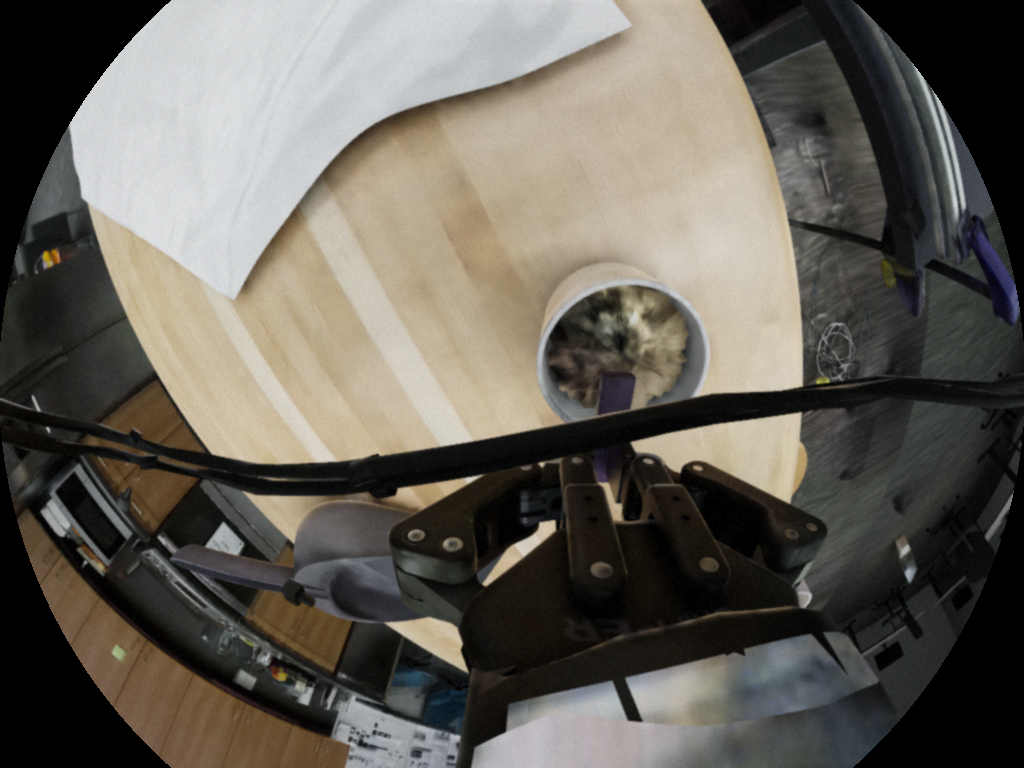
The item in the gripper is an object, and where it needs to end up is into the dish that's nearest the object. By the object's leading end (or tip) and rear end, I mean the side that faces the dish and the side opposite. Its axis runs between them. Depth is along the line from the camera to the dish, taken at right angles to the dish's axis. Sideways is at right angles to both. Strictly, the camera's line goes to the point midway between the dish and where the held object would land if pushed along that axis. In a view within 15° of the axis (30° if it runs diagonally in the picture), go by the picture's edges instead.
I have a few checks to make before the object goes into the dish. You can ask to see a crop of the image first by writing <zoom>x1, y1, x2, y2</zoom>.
<zoom>430, 170, 770, 510</zoom>
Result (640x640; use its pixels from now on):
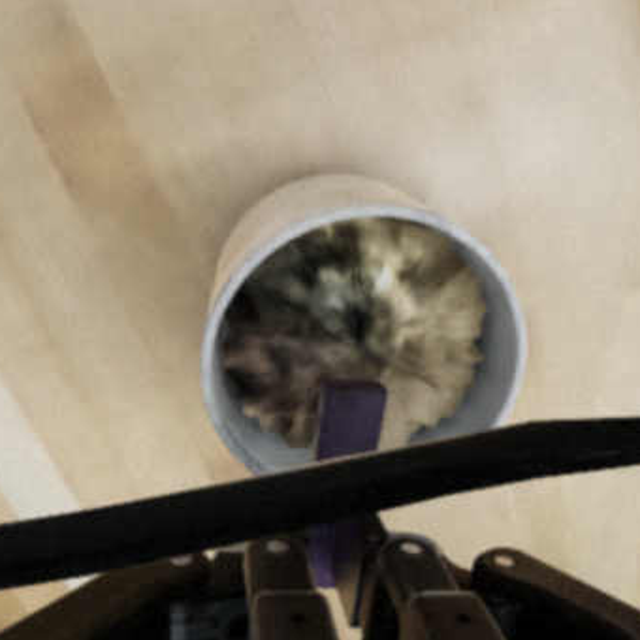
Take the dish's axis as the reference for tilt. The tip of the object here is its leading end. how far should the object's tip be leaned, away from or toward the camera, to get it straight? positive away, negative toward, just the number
-7°
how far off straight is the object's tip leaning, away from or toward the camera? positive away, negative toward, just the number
+7°
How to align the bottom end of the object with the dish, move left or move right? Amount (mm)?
right, 16.8 mm
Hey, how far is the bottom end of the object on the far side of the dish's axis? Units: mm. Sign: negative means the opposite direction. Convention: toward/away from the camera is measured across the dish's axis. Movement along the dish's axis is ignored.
18.7
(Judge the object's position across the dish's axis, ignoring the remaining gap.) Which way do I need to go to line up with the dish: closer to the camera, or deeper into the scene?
Closer to the camera.
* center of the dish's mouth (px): x=370, y=373
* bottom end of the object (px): x=334, y=482
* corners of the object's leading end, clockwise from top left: x=321, y=376, x=381, y=381, x=343, y=573, x=290, y=570
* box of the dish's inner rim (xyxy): [211, 217, 516, 499]
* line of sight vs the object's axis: 30 degrees
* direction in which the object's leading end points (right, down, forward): [0.09, -0.37, 0.93]
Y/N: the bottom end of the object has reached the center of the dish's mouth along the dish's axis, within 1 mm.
no
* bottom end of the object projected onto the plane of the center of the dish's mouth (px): x=327, y=454
